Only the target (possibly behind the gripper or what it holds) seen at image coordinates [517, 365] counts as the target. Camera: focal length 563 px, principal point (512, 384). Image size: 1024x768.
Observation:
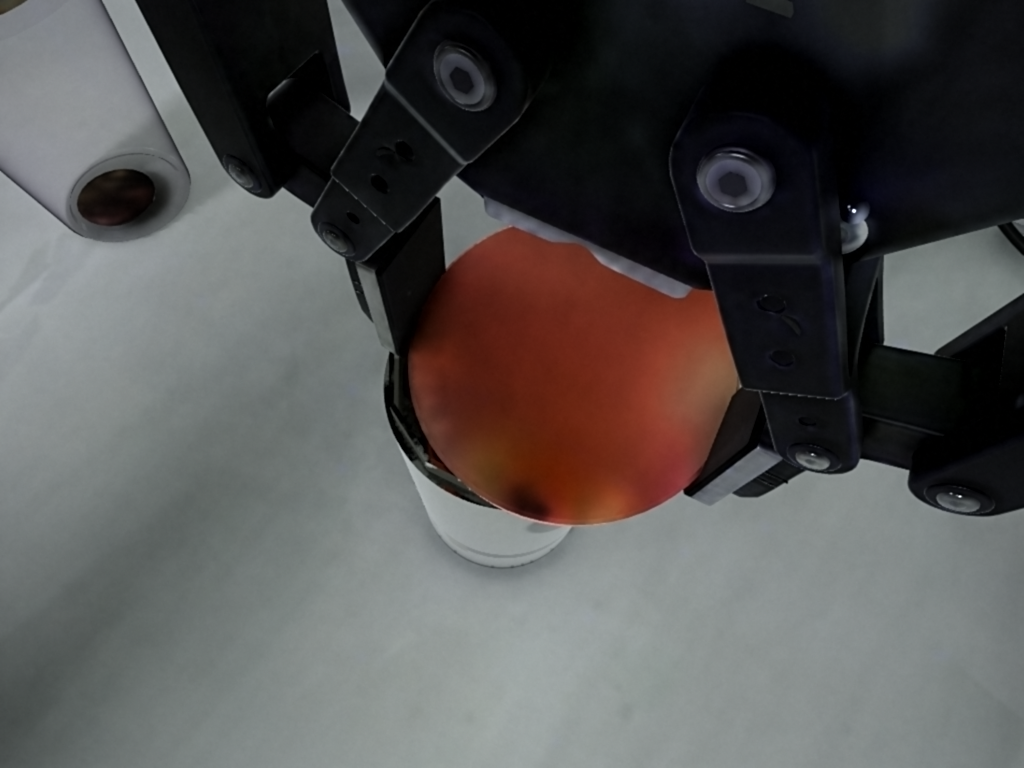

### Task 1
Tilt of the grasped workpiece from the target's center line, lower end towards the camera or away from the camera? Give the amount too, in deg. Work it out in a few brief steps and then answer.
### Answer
If it were straight, the grasped workpiece would be seen about 27° from end-on
It's seen about 21° from end-on
Its top leans 27 - 21 = 6° towards the camera, so its lower end points away from the camera
So: Away, 6°
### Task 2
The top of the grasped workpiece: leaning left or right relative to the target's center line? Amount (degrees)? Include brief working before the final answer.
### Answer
Lower end at (569, 369)
10 mm back along its center line: (572, 354)
If it were straight, that would be at (575, 350)
The difference has a component of 2.1 px left
At about 4.33 px/mm, that's 2.1 / 4.33 = 0.5 mm
Its top leans asin(0.5 / 10) = 3° that way, so its lower end points right
So: Left, 3°
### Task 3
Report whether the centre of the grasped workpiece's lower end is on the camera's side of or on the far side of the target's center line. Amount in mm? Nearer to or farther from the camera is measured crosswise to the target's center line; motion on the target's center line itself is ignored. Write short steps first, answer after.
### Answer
Lower end at (569, 369), target at (517, 365)
Gap along the axis ≈ 8.0 mm
Pushed straight on, it lands at (565, 383)
Its miss has a component of 6.9 px towards the camera
Scale that way ≈ 3.42 px/mm
Offset = 6.9 / 3.42 = 2.0 mm
So: Camera's side, 2.0 mm
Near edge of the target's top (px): (487, 491)
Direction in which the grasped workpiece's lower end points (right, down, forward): [0.02, 0.32, 0.95]
